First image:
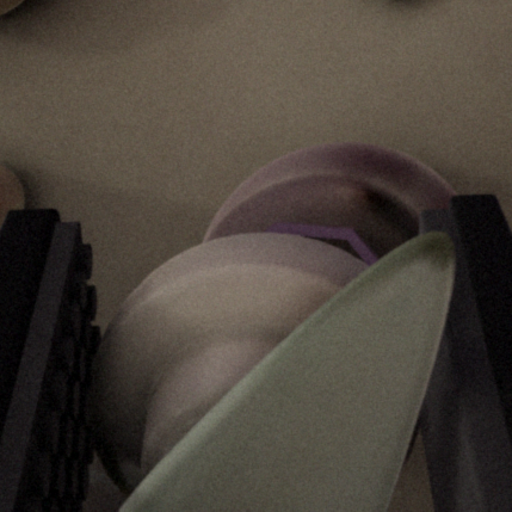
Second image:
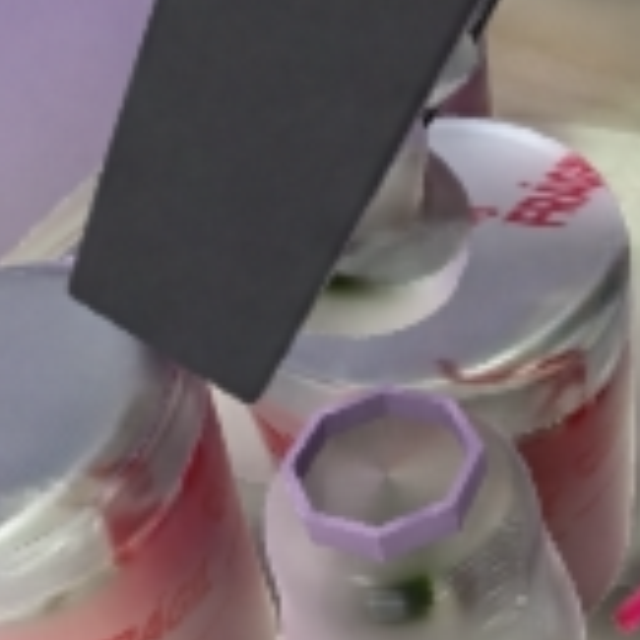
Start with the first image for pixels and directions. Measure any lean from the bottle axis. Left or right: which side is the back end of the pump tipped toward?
Right

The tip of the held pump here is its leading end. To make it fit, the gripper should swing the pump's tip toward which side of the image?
Right

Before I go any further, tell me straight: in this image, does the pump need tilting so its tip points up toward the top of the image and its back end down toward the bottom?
No
